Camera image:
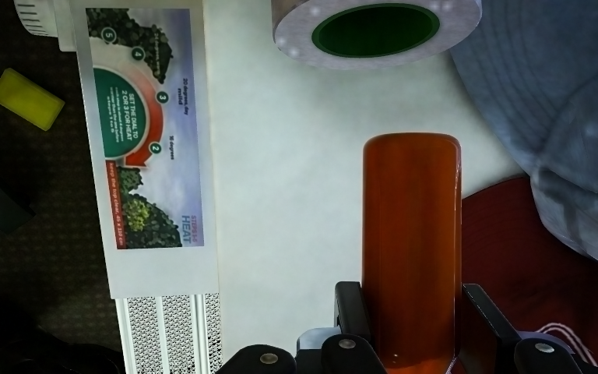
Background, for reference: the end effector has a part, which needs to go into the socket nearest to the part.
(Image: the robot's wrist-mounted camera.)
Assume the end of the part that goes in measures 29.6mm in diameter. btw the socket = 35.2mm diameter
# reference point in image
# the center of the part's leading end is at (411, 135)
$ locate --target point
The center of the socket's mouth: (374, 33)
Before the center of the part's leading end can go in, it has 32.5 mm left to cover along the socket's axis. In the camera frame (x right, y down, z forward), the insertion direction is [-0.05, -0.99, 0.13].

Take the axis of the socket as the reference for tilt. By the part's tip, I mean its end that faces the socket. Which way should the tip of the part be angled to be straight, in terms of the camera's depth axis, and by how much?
Away from the camera, 7°
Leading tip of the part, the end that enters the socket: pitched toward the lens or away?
Toward the lens
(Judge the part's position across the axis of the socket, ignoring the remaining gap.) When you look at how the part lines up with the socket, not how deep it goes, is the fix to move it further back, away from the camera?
No
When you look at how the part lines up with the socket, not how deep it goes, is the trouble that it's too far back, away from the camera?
Yes
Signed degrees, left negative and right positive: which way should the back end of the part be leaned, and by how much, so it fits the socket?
+5°
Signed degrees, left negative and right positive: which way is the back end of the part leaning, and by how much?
-5°
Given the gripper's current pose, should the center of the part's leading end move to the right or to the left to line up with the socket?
left
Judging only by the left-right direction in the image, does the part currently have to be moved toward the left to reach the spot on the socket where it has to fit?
Yes
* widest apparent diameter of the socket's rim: 115 px
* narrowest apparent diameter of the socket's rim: 47 px
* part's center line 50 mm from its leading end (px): (410, 299)
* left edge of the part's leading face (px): (366, 136)
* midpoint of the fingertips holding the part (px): (405, 308)
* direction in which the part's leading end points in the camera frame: [0.01, -1.00, 0.00]
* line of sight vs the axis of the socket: 66 degrees
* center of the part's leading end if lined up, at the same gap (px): (382, 136)
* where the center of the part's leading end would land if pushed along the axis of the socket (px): (403, 34)
